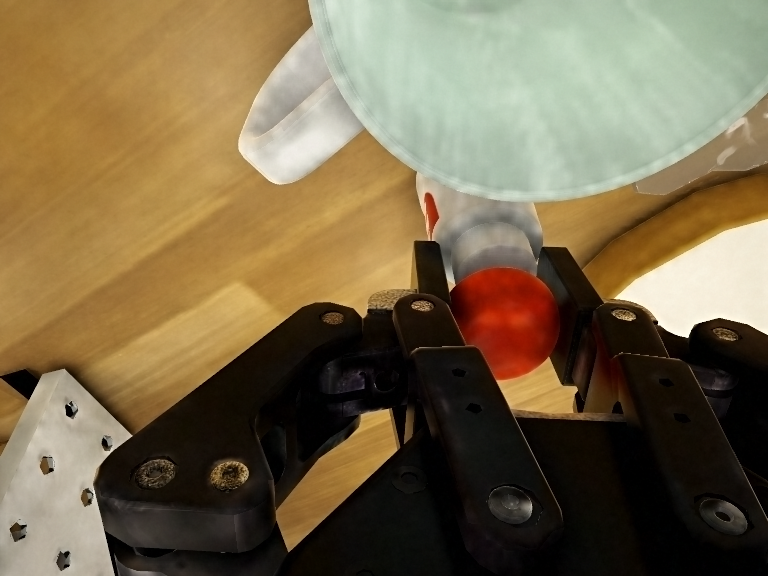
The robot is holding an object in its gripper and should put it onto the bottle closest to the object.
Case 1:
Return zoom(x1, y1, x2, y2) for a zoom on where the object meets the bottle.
zoom(380, 210, 610, 440)
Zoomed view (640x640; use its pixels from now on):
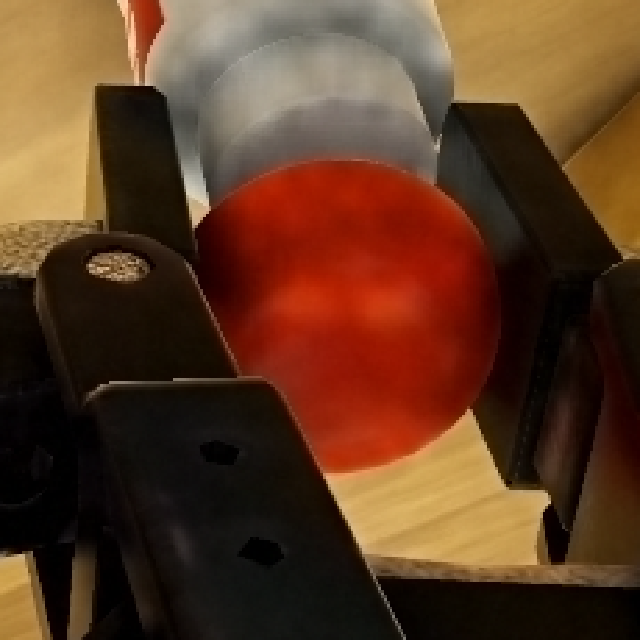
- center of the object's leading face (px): (326, 302)
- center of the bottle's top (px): (324, 188)
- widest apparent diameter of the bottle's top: 237 px
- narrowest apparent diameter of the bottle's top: 169 px
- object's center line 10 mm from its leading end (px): (345, 360)
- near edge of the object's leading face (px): (285, 162)
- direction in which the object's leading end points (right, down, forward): [0.01, -0.45, 0.89]
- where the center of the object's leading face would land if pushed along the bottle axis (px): (303, 216)
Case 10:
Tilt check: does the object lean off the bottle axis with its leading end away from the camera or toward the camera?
away
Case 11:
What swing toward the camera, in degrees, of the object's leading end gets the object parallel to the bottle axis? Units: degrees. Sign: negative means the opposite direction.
+15
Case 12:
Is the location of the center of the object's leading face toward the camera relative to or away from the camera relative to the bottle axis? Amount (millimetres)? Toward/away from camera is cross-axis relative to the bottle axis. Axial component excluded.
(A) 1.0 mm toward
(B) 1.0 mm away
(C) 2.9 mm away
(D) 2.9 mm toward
C
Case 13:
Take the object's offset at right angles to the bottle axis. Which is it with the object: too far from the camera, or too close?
Too far from the camera, 2.9 mm.
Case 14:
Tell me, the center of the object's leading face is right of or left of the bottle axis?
left
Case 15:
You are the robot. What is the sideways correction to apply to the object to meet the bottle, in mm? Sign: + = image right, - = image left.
+2.6 mm
